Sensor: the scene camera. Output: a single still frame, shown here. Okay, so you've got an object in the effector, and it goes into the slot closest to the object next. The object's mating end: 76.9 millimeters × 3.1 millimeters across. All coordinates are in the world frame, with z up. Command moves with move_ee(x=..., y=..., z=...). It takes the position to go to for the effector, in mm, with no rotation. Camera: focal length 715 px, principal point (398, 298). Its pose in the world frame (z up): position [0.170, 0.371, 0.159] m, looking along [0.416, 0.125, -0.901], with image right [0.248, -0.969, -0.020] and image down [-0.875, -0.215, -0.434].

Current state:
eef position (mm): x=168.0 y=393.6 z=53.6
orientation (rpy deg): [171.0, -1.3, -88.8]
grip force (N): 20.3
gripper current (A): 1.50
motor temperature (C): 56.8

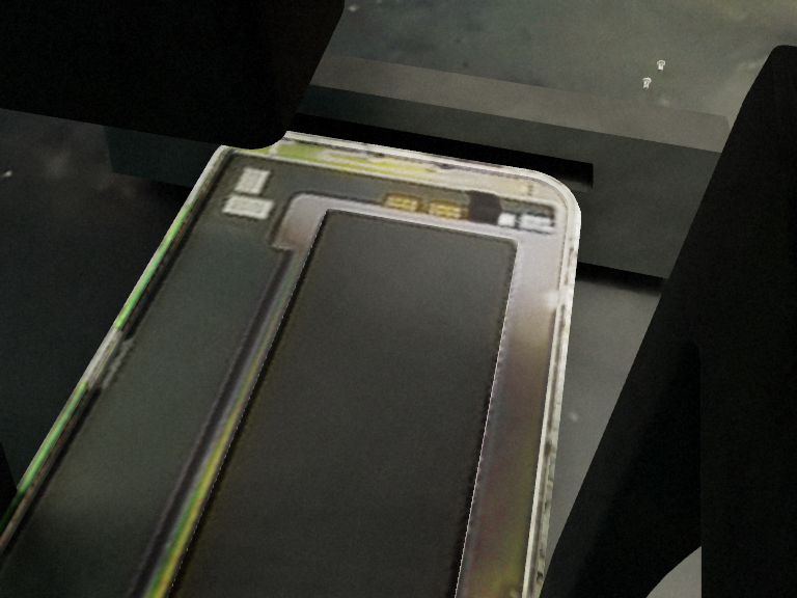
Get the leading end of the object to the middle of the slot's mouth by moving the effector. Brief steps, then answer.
Now at x=168.0 y=393.6 z=53.6
Move by x=5.9 y=0.0 z=-6.1
x: 168.0 + 5.9 = 173.9
y: 393.6 + 0.0 = 393.6
z: 53.6 - 6.1 = 47.5
Final answer: move_ee(x=173.9, y=393.6, z=47.5)
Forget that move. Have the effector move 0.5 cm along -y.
move_ee(x=168.0, y=388.6, z=53.6)
